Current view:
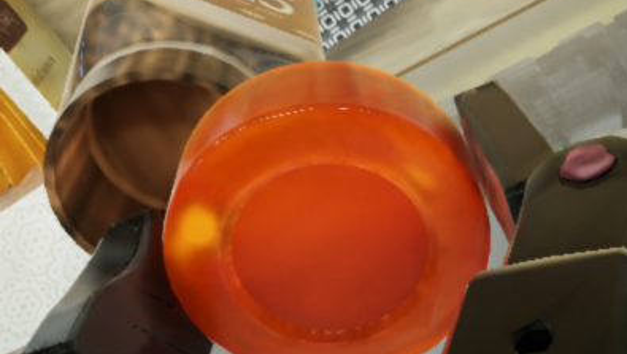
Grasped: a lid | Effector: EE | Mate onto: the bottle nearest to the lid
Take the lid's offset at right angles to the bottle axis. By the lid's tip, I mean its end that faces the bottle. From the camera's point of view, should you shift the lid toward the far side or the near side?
The far side
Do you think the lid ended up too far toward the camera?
Yes
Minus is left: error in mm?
24 mm
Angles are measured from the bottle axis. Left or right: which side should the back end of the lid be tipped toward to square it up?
Right
